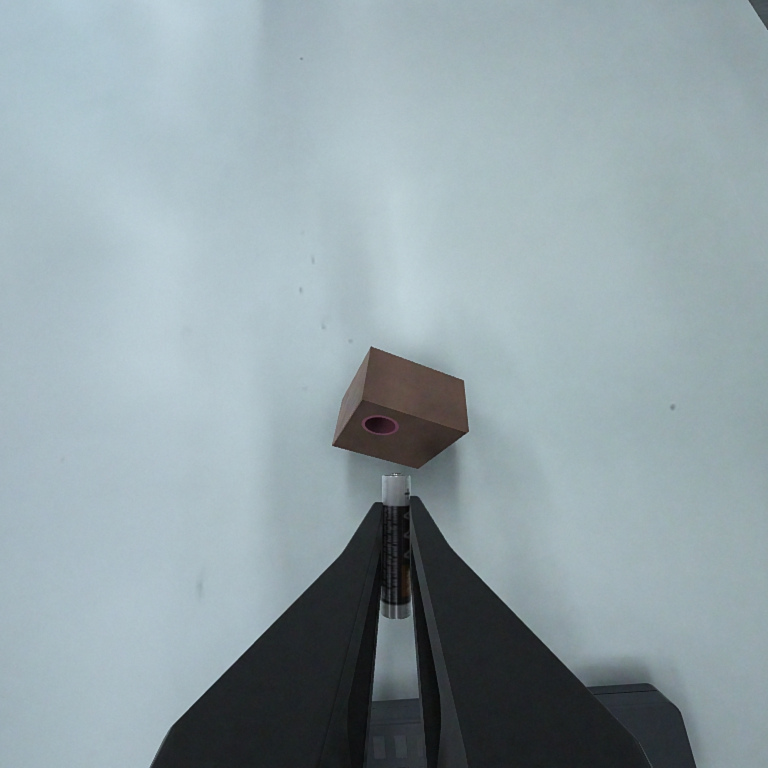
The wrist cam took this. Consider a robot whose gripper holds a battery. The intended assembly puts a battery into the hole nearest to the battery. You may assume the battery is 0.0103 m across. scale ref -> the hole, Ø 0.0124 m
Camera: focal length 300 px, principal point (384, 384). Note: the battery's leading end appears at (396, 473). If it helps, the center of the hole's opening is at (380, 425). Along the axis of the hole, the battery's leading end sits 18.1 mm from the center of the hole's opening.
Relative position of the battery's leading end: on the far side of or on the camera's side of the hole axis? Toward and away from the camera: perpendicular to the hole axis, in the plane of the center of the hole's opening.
far side
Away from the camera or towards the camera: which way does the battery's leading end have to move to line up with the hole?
towards
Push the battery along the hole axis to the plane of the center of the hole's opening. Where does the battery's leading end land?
(399, 430)
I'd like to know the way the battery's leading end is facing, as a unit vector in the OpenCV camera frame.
[0.01, -0.96, 0.27]
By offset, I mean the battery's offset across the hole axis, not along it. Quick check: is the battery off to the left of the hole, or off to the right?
It's off to the right.
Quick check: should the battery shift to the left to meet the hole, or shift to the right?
It should shift to the left.
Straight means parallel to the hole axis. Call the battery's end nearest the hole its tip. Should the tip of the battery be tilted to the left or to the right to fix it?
The tip should be tilted to the right.
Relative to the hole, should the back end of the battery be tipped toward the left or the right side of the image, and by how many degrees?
Toward the left side, 5 degrees
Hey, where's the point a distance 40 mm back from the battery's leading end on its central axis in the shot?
(395, 599)
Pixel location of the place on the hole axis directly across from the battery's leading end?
(375, 468)
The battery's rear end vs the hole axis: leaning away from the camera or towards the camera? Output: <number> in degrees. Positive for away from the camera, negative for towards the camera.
23
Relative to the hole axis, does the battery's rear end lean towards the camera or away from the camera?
away
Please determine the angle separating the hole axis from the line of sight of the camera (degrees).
59°
